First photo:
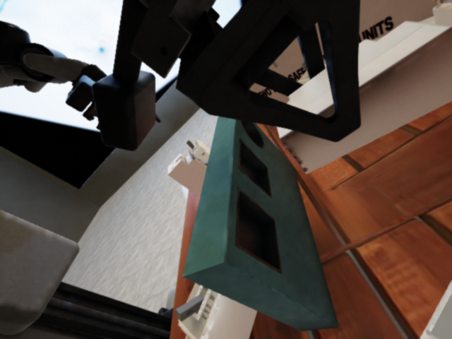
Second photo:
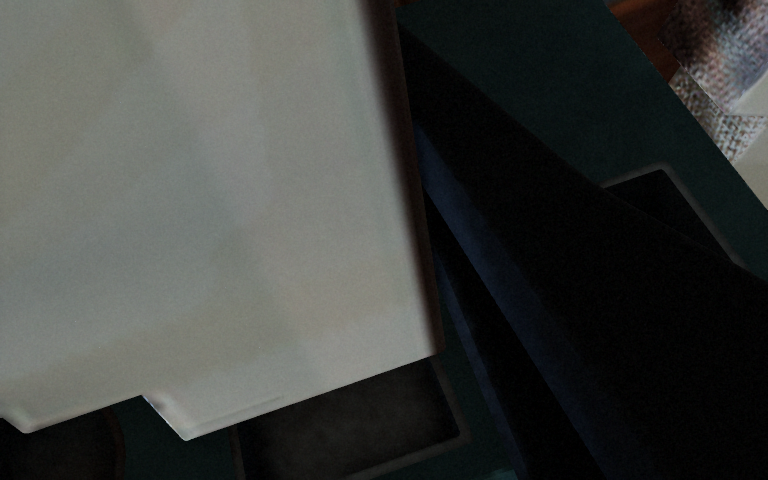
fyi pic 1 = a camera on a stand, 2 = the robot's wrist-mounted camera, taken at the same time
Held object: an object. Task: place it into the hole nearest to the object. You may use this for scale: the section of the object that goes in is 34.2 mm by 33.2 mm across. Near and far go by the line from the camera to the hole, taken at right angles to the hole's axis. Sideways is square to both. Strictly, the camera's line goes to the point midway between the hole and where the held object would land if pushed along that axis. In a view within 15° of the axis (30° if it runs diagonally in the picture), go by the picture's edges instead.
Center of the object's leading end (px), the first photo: [289, 144]
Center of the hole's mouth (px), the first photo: [255, 167]
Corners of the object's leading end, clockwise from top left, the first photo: [272, 116], [297, 147], [306, 175], [278, 141]
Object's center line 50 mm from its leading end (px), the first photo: [367, 97]
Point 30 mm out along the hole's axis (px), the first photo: [290, 146]
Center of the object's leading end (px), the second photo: [287, 288]
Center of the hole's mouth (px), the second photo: [328, 374]
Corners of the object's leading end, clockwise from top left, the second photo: [153, 231], [370, 161], [447, 356], [186, 445]
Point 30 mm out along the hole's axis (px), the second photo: [284, 279]
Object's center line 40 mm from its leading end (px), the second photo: [185, 63]
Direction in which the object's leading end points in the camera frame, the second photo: [0.14, 0.57, 0.81]
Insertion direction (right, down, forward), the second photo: [0.14, 0.57, 0.81]
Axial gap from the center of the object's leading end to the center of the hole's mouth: 30.3 mm
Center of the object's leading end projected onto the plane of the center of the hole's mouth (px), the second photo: [331, 384]
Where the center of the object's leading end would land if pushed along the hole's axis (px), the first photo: [253, 166]
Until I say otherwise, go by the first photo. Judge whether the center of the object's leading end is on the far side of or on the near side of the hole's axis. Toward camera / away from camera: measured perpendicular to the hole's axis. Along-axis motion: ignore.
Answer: Near side
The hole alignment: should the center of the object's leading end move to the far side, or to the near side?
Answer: Far side
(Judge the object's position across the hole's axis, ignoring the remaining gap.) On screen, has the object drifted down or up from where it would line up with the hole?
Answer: Up
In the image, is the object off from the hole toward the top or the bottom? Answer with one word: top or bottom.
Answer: top
